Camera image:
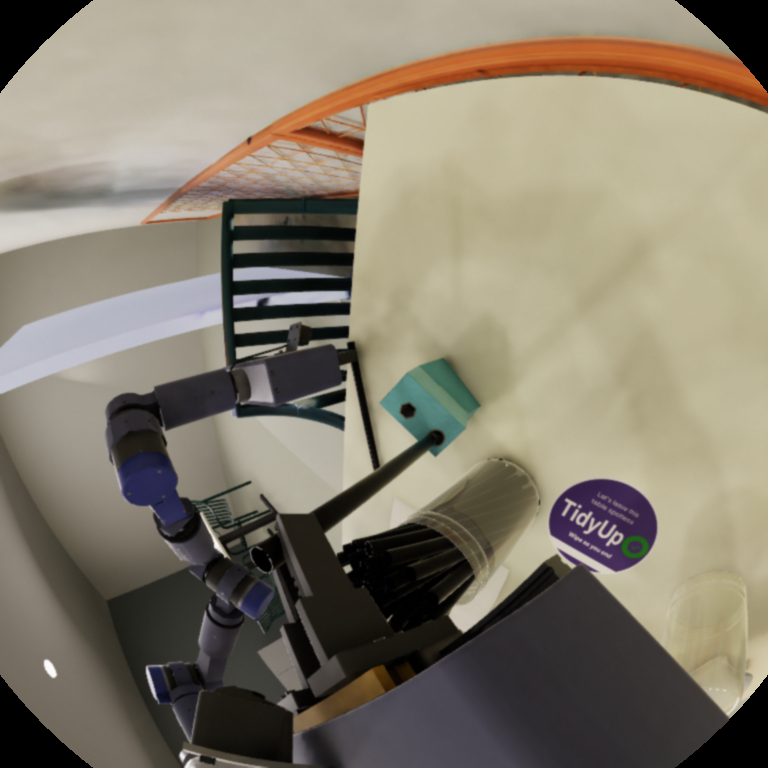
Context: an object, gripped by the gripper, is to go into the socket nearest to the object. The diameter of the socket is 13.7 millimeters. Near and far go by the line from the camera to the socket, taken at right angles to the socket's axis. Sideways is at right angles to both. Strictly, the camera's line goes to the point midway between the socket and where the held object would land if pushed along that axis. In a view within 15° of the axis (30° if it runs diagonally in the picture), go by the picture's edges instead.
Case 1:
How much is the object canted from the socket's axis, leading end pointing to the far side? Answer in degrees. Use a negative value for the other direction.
0.8

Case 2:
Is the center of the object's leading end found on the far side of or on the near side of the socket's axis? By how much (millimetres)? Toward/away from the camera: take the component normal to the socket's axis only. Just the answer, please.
4 mm to the far side

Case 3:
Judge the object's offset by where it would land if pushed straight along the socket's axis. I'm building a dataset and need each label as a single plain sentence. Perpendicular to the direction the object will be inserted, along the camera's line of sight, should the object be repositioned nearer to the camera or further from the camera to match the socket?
It should be repositioned nearer to the camera.

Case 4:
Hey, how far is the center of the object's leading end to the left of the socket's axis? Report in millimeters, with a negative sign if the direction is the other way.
4

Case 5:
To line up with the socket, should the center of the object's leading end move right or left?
right

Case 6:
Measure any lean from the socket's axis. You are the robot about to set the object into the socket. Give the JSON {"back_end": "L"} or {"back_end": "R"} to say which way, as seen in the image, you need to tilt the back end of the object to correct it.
{"back_end": "R"}

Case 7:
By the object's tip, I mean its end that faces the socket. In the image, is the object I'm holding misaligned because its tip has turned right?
Yes

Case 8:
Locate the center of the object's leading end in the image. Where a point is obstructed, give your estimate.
x=430, y=440

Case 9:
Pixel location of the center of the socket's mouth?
x=436, y=437

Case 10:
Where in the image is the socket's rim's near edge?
x=439, y=431

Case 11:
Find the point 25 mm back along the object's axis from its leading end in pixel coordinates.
x=420, y=448

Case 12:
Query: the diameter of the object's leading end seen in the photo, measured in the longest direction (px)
13

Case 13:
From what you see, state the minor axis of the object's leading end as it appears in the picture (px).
12

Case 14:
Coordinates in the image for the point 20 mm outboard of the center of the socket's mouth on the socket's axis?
x=432, y=445

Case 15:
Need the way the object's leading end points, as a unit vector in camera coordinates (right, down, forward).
[0.43, -0.08, 0.90]

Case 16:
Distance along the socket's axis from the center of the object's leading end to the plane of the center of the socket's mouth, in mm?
Unclear from this far: probably 0 to 13 mm. A closer look would help.

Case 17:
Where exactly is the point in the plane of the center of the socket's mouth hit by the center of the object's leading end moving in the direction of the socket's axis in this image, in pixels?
x=430, y=439
